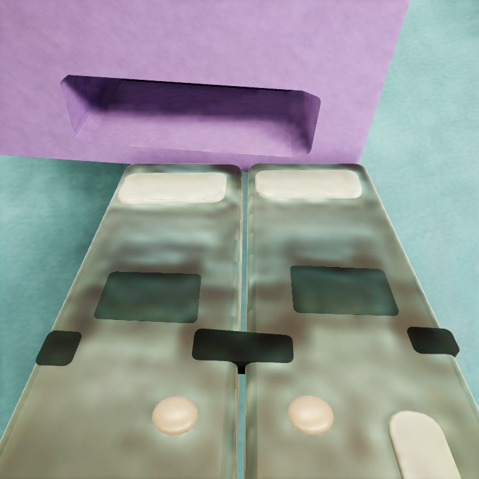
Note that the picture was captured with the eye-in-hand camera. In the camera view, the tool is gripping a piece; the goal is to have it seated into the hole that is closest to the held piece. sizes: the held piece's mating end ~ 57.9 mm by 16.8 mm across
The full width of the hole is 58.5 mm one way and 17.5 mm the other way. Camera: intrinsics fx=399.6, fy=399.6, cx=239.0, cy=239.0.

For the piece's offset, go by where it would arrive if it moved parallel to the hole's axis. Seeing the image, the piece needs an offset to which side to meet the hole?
The left

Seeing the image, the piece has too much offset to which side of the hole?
The right

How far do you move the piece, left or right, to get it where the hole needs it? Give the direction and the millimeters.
15.3 mm left

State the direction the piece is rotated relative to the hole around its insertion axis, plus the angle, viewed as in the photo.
counterclockwise, 4°

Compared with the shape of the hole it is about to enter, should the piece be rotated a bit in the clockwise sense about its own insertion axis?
Yes

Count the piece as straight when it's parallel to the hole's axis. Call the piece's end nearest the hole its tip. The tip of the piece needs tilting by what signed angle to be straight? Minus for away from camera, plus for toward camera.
+7°

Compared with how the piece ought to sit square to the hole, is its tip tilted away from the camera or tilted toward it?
Away from the camera

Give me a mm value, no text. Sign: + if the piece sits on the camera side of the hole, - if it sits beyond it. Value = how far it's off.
-13.3

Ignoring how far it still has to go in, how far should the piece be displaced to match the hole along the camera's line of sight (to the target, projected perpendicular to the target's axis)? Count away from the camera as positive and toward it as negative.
-13.3 mm

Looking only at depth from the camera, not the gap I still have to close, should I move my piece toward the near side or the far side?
Toward the near side.
